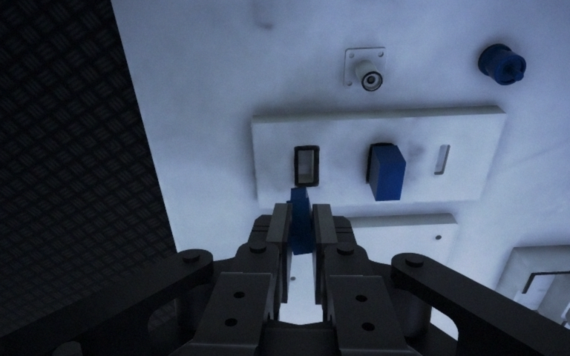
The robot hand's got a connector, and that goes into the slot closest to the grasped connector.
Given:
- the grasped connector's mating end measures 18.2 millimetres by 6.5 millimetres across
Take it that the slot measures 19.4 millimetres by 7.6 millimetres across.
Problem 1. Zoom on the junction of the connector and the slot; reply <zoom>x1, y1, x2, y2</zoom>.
<zoom>200, 130, 370, 300</zoom>
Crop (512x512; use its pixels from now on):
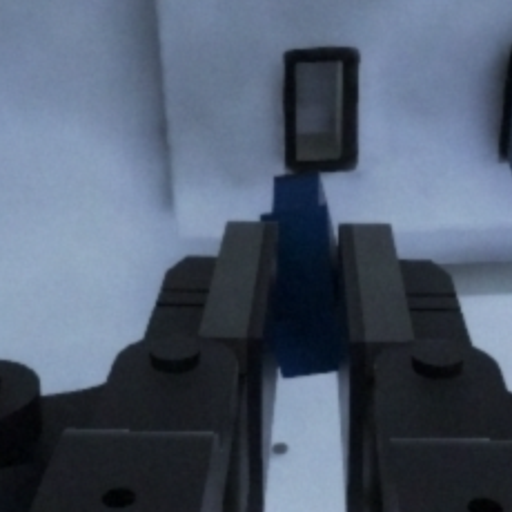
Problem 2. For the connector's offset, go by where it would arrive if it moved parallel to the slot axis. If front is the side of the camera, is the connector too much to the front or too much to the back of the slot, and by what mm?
Too much to the back, 2.6 mm.
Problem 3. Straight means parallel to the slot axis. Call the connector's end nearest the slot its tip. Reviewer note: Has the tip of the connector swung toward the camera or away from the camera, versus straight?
The tip has swung 2° away from the camera.
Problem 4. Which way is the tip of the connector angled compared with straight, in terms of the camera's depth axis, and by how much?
Away from the camera, 2°
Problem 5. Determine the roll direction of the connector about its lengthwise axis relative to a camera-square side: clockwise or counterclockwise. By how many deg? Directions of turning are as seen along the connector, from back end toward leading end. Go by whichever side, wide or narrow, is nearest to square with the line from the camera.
12° counterclockwise
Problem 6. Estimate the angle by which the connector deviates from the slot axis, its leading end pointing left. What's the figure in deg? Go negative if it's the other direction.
-4
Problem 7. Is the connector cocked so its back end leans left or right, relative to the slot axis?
Left
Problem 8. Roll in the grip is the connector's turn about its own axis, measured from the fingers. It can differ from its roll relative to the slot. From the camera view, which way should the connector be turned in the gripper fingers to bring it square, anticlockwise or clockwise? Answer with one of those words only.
clockwise
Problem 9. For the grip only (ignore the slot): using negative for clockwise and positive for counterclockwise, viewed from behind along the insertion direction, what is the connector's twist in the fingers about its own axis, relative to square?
12°
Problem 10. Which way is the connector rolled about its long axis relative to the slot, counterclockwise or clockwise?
Counterclockwise
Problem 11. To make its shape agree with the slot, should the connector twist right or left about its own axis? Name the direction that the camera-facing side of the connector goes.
Right
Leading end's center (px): (309, 223)
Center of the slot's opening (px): (319, 113)
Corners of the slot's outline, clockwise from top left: (294, 62), (343, 60), (341, 161), (296, 163)
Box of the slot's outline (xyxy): [294, 60, 343, 163]
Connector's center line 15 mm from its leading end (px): (308, 291)
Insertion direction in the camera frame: [-0.03, -0.57, 0.82]
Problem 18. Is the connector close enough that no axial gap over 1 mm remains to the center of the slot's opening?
No
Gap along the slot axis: 24.1 mm
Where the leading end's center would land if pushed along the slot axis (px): (298, 129)
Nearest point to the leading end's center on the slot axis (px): (332, 206)
